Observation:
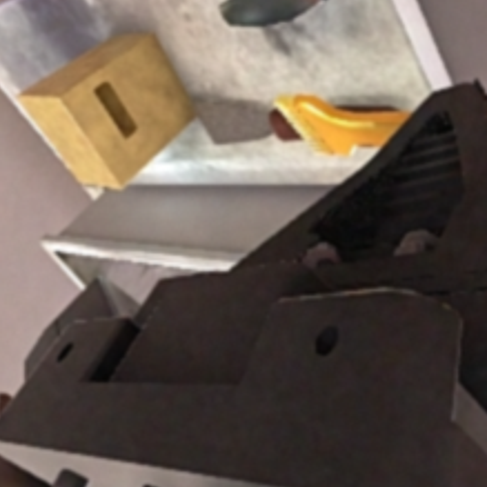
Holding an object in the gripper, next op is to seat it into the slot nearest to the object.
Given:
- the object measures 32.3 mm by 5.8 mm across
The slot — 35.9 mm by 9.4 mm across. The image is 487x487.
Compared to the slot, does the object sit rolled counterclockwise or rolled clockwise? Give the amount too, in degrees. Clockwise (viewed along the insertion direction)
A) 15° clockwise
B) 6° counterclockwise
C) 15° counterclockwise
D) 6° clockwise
B
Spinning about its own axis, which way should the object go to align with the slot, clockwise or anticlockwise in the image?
It should go clockwise.
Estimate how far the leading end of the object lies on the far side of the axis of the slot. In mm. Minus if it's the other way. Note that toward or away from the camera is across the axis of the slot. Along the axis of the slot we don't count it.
-0.3
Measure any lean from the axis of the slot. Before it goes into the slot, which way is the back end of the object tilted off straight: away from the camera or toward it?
The back end is tilted 21° toward the camera.
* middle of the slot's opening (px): x=116, y=110
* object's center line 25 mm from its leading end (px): x=333, y=126
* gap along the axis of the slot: 129.0 mm
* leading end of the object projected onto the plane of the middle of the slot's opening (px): x=115, y=115
